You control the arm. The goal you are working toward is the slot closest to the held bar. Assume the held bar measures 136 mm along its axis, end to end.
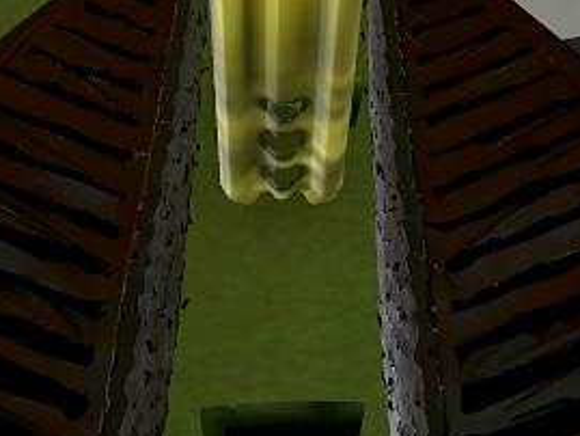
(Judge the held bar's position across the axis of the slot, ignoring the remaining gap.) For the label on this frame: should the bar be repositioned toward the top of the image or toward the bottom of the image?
Top
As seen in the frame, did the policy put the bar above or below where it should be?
Below
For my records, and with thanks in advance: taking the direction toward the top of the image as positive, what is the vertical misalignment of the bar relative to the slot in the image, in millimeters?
-12.5 mm
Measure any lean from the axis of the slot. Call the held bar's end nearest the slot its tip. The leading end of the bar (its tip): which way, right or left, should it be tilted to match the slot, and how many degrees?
Right, 4.8°
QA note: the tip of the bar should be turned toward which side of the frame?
Right
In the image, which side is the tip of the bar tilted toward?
Left
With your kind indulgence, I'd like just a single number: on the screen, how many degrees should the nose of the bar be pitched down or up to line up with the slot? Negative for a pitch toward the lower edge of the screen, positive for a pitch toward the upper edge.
+6.1°
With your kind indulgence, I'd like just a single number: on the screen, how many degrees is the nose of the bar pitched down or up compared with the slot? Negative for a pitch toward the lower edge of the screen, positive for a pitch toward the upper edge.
-6.1°
